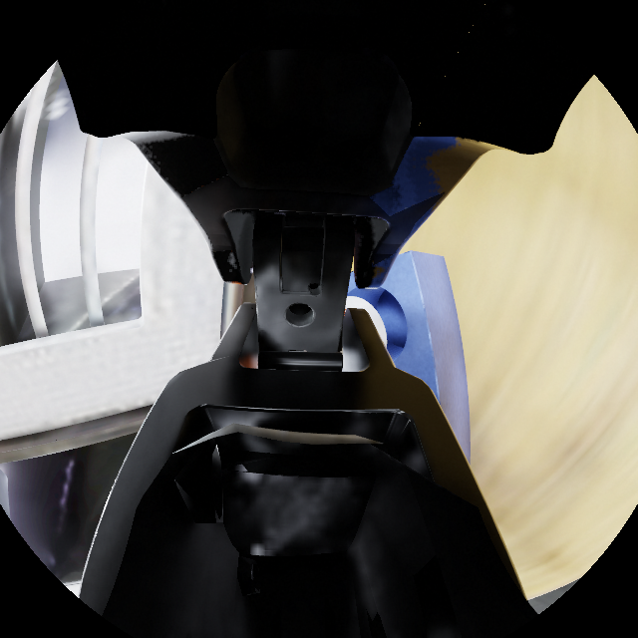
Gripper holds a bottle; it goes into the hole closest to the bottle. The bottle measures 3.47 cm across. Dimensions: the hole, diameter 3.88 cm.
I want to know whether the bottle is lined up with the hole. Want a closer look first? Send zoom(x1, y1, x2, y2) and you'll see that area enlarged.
zoom(290, 230, 460, 400)
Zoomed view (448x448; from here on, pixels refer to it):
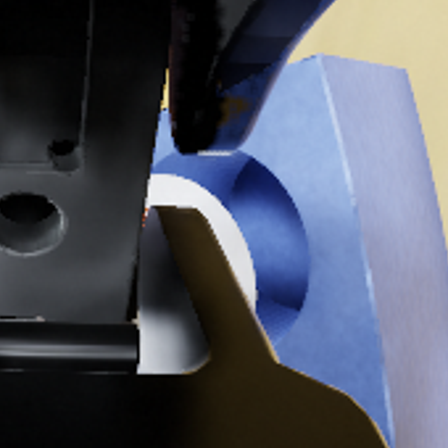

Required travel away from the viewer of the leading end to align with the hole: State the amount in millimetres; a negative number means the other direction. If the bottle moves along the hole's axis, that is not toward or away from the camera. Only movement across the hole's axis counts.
-2

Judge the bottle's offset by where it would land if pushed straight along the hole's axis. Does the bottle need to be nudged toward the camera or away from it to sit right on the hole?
Toward it

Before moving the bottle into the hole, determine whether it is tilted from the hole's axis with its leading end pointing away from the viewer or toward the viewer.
Toward
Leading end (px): (172, 278)
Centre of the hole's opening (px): (210, 255)
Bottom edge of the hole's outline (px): (243, 360)
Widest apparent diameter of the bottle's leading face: 209 px
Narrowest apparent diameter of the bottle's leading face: 151 px
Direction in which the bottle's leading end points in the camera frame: [0.76, -0.16, 0.63]
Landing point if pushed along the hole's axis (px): (205, 267)
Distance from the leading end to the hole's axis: 3 mm
